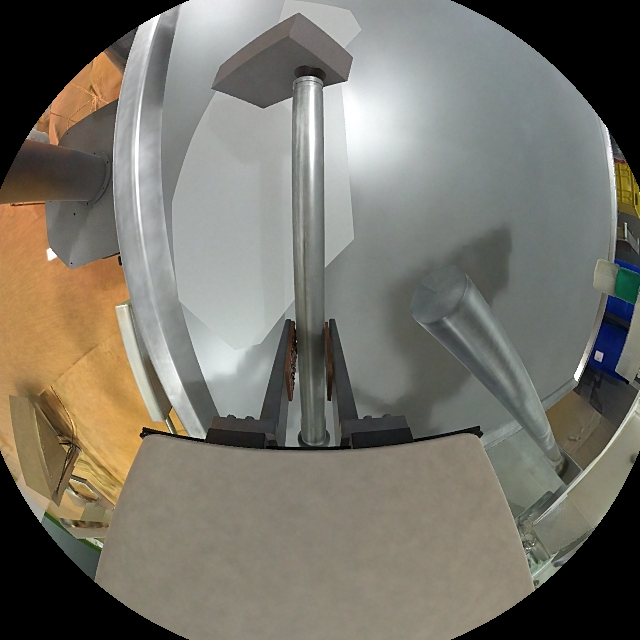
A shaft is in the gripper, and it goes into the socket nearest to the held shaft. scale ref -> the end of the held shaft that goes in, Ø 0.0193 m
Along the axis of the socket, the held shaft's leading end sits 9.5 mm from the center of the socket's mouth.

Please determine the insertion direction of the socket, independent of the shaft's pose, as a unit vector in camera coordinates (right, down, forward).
[0.19, -0.92, -0.34]
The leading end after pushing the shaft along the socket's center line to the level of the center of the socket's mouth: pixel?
(310, 73)
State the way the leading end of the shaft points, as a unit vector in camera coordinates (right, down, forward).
[-0.01, -0.93, -0.36]
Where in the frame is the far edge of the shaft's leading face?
(305, 90)
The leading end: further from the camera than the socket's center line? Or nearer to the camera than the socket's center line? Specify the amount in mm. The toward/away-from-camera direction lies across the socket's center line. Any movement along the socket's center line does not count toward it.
Nearer, 1.6 mm
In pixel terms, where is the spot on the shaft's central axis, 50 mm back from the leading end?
(307, 145)
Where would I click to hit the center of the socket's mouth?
(310, 74)
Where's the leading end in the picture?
(308, 82)
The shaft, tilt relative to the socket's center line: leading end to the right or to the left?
Left
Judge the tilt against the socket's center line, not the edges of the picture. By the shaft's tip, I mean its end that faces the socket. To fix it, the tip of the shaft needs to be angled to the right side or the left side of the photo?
It needs to be angled to the right side.
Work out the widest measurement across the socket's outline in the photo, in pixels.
33 px
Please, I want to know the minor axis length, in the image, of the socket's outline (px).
17 px
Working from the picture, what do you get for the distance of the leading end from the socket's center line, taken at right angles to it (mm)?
1.7 mm
